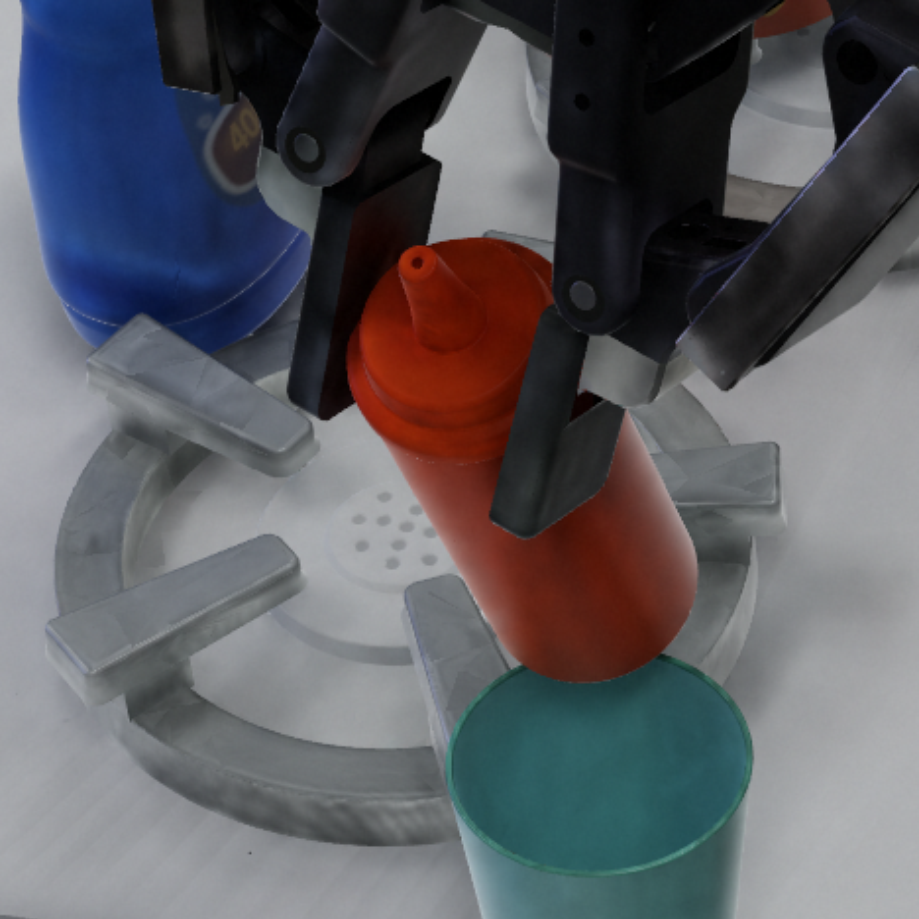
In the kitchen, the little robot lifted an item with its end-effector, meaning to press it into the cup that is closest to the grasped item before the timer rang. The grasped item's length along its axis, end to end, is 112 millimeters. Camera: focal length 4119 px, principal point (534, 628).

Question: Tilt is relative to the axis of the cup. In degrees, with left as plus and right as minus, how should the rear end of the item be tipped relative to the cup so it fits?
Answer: -11°

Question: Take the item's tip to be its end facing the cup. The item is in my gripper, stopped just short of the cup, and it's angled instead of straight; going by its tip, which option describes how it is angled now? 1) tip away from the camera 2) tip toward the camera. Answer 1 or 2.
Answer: 1

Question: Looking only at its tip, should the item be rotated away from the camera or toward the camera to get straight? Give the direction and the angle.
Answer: Toward the camera, 19°

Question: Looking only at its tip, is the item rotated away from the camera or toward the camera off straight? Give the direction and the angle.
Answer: Away from the camera, 19°

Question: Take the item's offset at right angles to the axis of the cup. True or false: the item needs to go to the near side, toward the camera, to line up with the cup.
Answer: True
